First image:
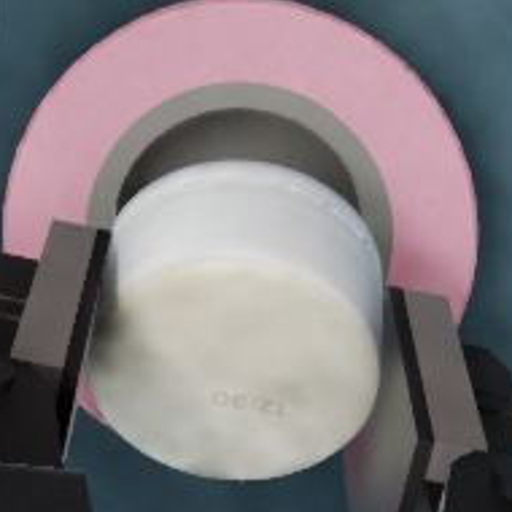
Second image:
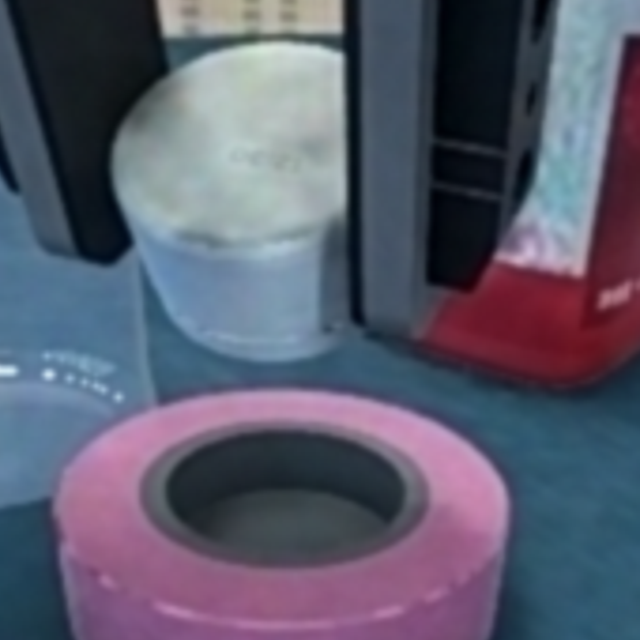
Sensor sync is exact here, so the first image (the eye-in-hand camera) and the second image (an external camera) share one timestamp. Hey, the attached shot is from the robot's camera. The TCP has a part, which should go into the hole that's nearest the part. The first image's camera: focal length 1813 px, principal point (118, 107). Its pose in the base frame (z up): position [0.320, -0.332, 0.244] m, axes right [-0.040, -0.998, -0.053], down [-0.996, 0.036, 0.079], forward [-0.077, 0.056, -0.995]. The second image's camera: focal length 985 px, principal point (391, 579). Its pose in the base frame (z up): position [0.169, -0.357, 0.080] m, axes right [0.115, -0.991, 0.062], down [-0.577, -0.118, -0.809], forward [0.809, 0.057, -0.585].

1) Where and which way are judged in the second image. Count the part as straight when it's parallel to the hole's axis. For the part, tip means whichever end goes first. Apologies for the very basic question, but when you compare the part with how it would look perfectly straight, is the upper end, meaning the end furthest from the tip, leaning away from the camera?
No
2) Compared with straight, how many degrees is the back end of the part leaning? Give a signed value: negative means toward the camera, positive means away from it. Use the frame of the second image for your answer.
-28°
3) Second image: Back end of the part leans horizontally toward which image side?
Left
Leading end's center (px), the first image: (240, 272)
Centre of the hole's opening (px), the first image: (238, 235)
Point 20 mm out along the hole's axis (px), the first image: (240, 259)
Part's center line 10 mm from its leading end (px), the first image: (236, 329)
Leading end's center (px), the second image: (286, 258)
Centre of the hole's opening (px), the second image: (286, 485)
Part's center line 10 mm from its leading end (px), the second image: (270, 192)
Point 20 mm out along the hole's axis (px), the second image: (286, 349)
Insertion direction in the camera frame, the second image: [-0.06, 0.81, 0.59]
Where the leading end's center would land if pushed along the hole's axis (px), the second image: (286, 483)
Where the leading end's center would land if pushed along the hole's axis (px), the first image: (237, 231)
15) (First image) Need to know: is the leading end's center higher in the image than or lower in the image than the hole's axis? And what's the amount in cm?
0.0 cm
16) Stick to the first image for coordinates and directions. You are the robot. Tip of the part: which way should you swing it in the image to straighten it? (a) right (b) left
b
